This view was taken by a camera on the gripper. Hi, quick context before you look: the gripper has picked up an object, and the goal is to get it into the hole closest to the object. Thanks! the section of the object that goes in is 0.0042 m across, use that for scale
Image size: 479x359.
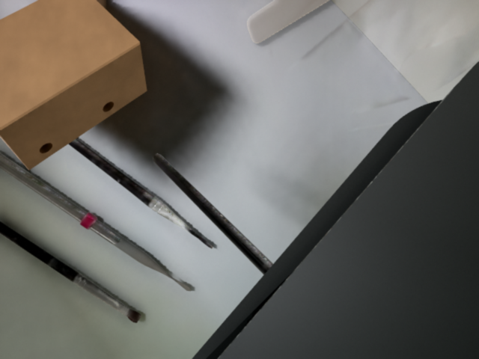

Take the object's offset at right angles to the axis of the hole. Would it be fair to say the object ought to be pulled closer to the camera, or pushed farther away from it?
pulled
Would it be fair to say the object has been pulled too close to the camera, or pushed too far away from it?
pushed
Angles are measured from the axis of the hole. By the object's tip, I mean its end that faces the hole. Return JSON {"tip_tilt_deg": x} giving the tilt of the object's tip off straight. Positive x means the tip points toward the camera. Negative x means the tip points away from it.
{"tip_tilt_deg": -11.0}
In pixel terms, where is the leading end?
x=154, y=155
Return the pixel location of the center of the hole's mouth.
x=108, y=106
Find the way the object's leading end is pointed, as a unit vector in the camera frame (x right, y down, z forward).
[-0.68, -0.62, 0.39]
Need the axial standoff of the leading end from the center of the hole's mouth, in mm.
27.5 mm
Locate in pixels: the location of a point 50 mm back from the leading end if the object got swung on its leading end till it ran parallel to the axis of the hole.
x=245, y=249
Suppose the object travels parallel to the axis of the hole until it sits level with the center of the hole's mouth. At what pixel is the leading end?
x=110, y=109
